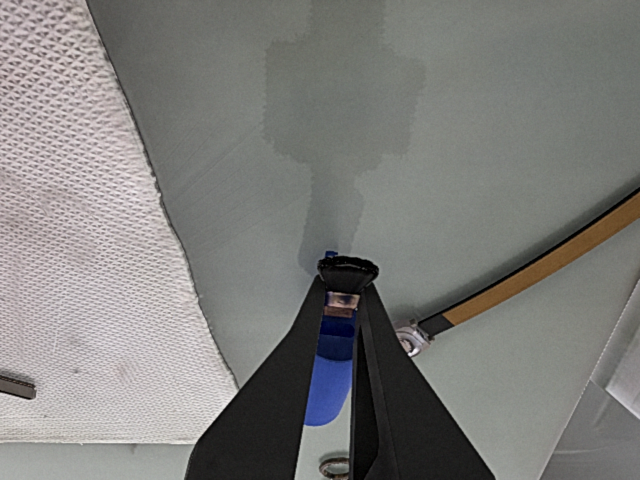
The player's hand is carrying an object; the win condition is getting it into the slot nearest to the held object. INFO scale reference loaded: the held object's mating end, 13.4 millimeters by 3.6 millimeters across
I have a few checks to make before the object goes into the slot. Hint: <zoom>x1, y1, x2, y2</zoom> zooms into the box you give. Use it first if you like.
<zoom>240, 170, 430, 360</zoom>
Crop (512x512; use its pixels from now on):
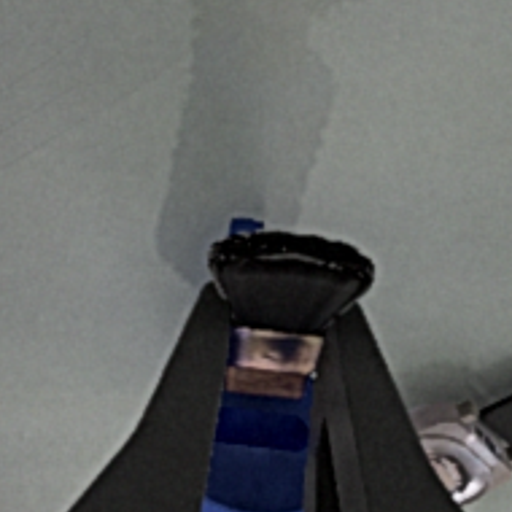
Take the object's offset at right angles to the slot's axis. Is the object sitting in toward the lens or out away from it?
out
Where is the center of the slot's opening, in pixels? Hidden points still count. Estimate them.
(254, 428)
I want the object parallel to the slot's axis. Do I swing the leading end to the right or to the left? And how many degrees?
2° left
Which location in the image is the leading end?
(263, 387)
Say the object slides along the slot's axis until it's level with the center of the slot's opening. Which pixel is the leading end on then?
(258, 401)
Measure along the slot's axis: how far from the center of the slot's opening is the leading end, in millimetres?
3 mm
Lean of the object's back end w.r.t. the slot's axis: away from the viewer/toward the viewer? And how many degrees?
19° toward
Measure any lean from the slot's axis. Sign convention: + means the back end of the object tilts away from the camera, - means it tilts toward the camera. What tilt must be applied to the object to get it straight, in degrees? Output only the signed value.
+19
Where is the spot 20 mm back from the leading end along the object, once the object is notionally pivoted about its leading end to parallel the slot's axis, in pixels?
(296, 288)
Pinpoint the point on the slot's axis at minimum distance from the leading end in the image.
(259, 413)
